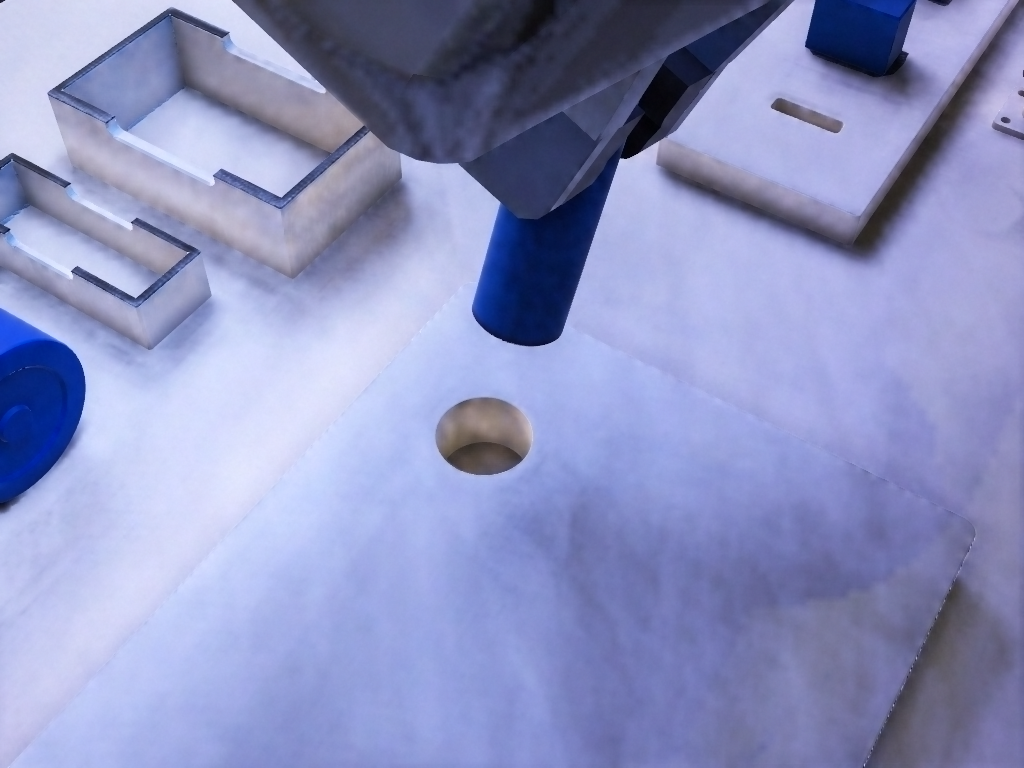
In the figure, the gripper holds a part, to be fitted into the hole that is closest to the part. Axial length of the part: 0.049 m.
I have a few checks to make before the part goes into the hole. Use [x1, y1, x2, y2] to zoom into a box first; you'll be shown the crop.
[270, 80, 730, 540]
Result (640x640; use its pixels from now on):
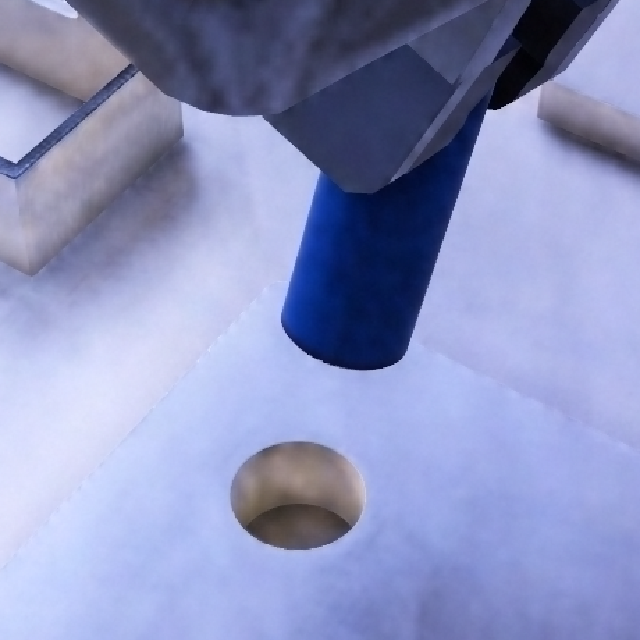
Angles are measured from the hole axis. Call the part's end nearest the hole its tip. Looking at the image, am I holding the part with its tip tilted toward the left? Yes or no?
Yes
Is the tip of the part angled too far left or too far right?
Too far left
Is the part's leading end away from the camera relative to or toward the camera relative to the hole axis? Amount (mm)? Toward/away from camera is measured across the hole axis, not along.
away, 5.6 mm
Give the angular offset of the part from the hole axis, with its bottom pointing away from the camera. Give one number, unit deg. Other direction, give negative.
-13
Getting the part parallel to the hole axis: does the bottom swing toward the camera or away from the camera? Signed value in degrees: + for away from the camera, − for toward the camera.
13
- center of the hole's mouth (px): (298,494)
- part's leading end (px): (343,333)
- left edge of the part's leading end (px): (279,320)
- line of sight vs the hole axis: 37 deg
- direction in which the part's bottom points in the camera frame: [-0.24, 0.77, 0.59]
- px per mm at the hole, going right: 7.8
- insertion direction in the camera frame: [-0.01, 0.63, 0.77]
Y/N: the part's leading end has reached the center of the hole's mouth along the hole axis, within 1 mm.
no
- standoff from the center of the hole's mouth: 24.6 mm
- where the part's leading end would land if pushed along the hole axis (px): (340,459)
